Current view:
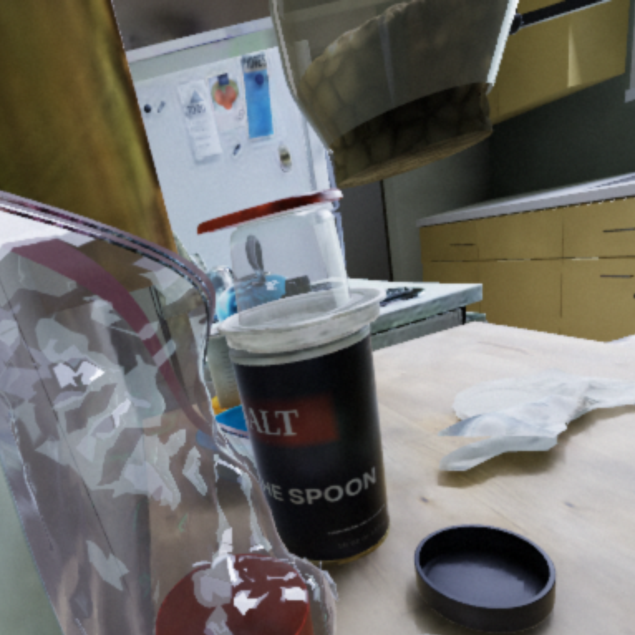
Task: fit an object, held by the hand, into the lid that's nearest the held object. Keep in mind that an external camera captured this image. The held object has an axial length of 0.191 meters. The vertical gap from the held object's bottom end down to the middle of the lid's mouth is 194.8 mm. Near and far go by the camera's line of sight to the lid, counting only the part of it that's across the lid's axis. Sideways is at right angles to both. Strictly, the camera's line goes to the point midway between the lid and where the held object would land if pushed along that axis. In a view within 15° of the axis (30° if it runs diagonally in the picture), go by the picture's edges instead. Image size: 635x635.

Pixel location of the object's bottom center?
(409, 163)

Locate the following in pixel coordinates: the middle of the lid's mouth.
(480, 561)

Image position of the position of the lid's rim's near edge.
(485, 604)

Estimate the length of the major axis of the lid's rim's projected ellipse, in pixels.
132 px

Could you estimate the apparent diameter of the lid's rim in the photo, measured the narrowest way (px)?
76 px

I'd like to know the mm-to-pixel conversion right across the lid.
2.2

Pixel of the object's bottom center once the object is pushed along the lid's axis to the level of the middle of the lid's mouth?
(441, 553)

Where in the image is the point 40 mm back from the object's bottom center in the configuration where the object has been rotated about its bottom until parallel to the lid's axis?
(399, 41)

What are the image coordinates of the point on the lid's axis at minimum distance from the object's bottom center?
(461, 146)

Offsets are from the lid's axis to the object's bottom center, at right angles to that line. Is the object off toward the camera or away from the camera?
away from the camera

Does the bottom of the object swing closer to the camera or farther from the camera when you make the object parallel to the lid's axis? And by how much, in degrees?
Farther, 4°

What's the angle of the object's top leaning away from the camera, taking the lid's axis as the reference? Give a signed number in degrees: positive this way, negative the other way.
+4

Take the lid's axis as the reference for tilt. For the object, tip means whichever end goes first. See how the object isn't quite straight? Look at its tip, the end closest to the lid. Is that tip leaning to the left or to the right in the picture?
Right

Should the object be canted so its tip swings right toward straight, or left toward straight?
Left

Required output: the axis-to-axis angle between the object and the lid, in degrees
5°
